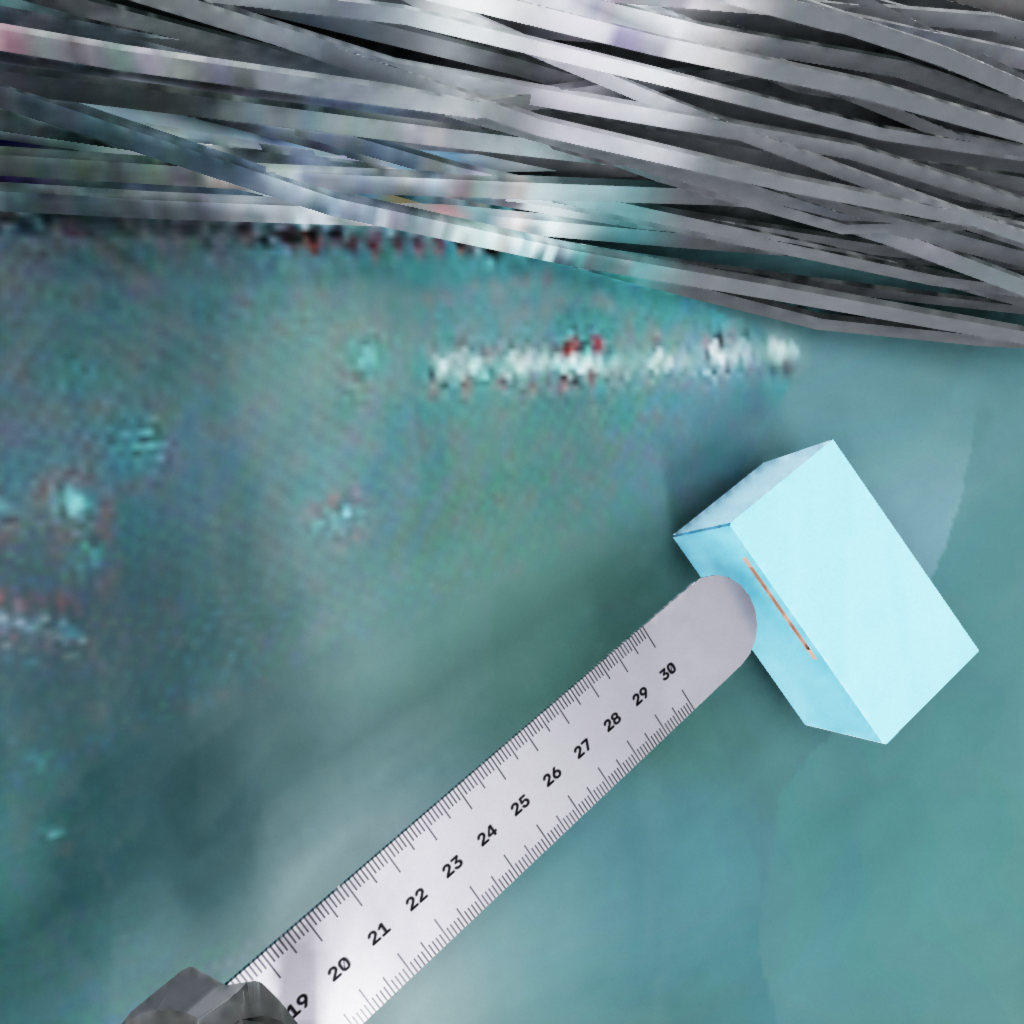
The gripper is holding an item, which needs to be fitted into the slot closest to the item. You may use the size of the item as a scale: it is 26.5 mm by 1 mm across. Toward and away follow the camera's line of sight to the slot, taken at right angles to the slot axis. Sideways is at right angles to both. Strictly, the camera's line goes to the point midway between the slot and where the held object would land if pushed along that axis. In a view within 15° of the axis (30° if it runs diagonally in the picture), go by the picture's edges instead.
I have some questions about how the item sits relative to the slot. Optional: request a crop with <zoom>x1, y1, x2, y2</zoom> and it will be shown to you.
<zoom>490, 440, 870, 820</zoom>
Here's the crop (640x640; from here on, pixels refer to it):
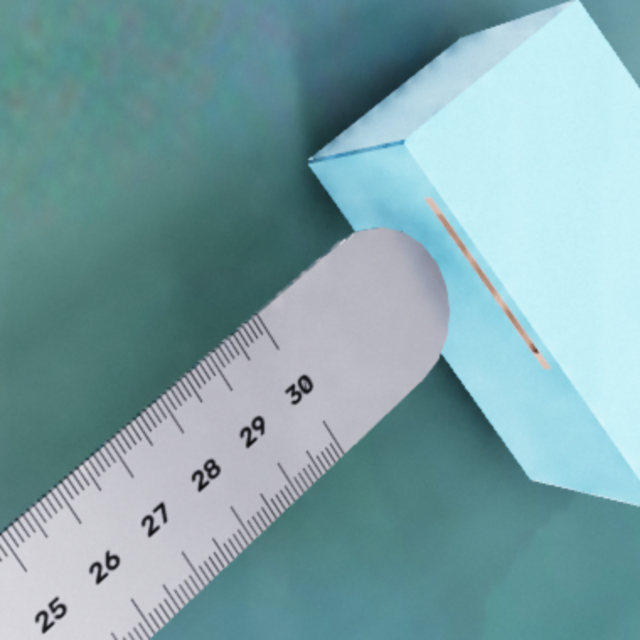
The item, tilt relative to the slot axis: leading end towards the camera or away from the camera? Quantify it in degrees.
5° away
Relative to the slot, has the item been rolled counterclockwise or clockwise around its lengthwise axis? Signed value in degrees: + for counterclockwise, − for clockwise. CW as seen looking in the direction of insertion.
-7
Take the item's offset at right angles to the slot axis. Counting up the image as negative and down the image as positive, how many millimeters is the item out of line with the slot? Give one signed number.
-7.8 mm
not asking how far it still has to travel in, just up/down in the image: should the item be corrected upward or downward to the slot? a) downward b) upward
a
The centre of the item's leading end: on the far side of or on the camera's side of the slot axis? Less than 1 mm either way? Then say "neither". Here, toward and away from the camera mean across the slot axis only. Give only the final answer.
Far side
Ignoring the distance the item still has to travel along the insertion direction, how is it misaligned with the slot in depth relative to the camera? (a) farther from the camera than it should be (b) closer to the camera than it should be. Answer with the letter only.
a
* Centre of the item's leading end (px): [435, 262]
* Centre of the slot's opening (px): [487, 283]
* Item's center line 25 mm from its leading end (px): [329, 357]
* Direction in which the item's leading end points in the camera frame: [0.76, -0.55, 0.35]
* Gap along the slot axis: 3.1 mm
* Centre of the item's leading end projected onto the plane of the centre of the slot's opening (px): [448, 250]
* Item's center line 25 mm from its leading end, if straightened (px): [323, 358]
